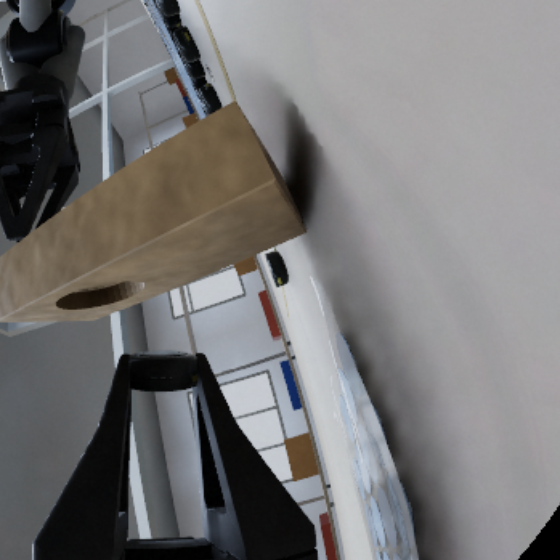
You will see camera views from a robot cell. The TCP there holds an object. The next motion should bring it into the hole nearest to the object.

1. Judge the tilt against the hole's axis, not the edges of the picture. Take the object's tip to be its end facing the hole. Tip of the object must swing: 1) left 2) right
1

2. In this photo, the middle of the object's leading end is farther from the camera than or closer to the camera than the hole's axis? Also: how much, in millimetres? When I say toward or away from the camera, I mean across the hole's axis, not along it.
Can't tell exactly from this view: somewhere between 1 mm farther and 13 mm farther. A closer look or another angle would help.

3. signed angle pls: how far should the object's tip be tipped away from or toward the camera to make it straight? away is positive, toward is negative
+8°

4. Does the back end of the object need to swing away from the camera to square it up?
No

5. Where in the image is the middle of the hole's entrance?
[100, 296]

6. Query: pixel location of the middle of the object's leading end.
[161, 352]

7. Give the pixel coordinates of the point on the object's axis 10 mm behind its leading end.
[161, 377]

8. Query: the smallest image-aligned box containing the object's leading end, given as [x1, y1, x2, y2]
[127, 349, 194, 355]

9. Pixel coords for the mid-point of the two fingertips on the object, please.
[162, 359]

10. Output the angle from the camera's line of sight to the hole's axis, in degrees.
77

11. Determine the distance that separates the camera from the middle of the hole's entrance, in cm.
12.4 cm

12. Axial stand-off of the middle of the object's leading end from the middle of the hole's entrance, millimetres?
26 mm

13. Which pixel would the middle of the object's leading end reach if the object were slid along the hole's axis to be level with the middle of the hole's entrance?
[143, 289]

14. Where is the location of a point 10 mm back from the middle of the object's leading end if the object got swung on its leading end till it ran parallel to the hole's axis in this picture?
[168, 376]
